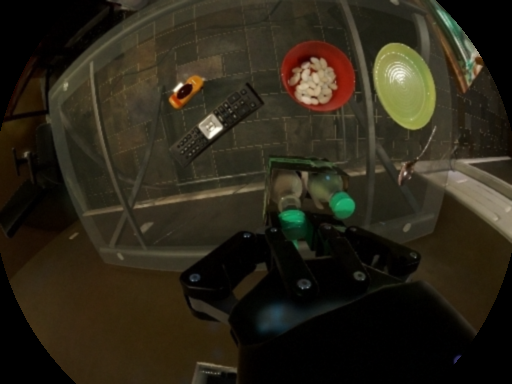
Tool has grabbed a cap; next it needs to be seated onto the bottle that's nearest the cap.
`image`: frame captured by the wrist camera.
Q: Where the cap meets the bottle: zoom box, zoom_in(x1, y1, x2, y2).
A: zoom_in(230, 160, 330, 260)
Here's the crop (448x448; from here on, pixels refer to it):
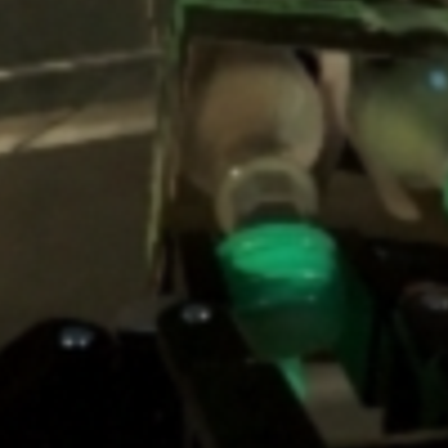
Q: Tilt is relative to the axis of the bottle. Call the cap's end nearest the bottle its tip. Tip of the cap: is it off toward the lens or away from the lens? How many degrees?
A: Toward the lens, 27°
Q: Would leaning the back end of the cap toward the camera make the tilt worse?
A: No
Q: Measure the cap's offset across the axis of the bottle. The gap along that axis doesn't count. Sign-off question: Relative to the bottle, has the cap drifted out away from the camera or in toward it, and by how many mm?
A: In toward the camera, 11.0 mm
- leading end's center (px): [271, 258]
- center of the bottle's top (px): [273, 232]
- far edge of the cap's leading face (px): [281, 289]
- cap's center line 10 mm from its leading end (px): [277, 302]
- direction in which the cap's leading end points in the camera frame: [0.00, -0.77, 0.64]
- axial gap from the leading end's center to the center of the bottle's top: 28.4 mm
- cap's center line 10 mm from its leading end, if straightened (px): [277, 286]
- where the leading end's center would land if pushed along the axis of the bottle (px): [257, 194]
